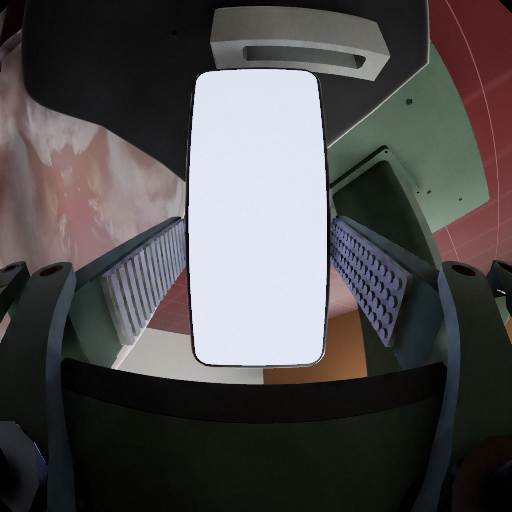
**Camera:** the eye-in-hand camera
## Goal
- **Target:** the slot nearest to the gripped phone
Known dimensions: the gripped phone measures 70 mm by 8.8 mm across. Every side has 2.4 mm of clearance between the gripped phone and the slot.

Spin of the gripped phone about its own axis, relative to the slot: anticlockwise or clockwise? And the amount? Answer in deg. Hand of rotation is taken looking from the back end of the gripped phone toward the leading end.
Clockwise, 0.4 deg
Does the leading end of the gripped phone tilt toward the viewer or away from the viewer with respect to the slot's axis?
Toward
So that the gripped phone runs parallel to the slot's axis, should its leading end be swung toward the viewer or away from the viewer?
Away
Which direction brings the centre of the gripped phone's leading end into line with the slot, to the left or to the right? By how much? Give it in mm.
Right, 29.2 mm
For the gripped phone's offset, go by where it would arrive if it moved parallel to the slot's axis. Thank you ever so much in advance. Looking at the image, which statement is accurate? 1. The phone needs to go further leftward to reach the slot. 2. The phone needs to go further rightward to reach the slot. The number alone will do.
2
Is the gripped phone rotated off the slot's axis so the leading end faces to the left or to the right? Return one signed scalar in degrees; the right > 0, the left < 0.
0.5
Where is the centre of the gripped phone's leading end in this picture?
(256, 70)
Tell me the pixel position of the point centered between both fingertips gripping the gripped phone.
(258, 235)
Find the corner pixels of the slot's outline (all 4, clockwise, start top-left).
(241, 46), (367, 56), (360, 69), (243, 60)
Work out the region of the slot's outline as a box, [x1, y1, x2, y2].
[241, 46, 367, 69]
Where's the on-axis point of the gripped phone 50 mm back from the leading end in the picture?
(257, 146)
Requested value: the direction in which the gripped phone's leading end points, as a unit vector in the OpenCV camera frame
[-0.01, -1.00, -0.07]
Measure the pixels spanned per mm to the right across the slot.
1.7
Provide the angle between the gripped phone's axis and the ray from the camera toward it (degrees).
50.5 deg
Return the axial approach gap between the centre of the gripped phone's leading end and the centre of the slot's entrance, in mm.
14.8 mm
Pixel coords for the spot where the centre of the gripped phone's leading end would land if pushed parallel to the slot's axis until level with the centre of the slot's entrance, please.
(256, 53)
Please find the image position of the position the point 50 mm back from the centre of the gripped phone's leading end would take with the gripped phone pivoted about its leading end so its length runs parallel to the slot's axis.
(257, 144)
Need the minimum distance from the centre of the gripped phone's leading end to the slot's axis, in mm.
29.5 mm
